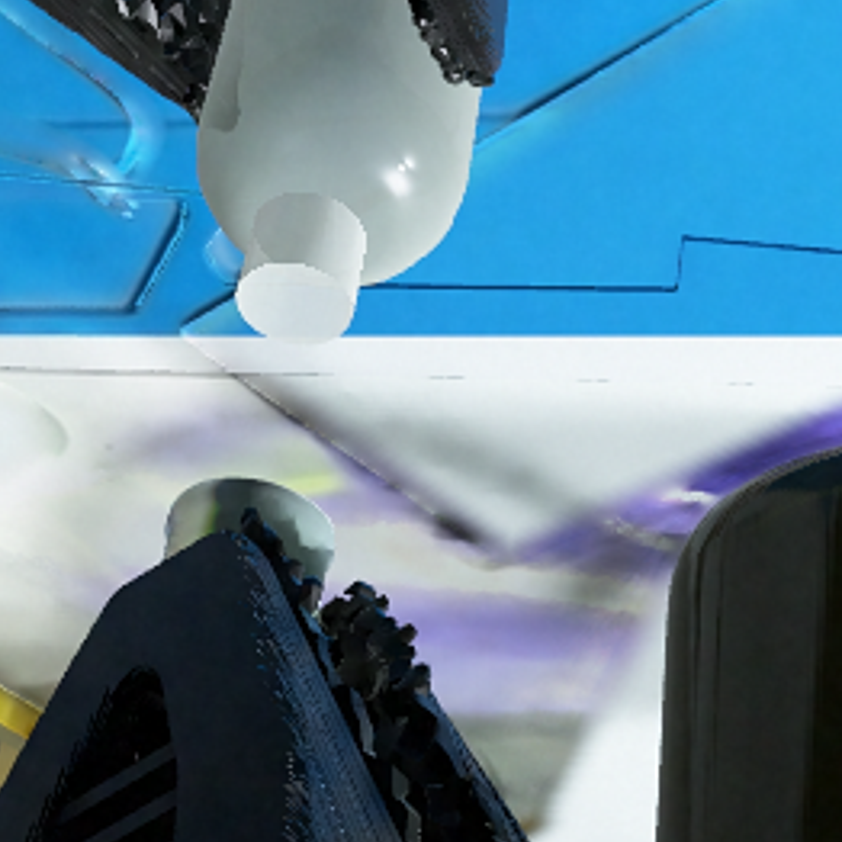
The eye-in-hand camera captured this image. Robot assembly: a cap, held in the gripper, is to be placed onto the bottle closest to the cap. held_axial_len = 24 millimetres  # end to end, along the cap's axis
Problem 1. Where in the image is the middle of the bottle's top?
(294, 305)

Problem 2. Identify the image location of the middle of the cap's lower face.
(252, 529)

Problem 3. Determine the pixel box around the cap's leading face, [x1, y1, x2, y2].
[168, 476, 336, 580]

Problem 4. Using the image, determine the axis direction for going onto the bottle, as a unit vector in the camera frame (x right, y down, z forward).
[0.12, -0.80, 0.59]

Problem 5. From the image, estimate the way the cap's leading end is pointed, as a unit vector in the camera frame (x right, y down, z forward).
[0.12, -0.80, 0.59]

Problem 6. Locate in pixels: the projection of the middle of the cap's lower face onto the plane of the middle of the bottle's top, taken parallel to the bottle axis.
(291, 344)

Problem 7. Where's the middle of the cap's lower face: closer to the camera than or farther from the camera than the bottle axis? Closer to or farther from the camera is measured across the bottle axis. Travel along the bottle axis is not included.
farther

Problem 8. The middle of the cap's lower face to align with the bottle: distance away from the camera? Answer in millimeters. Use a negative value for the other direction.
-5.4
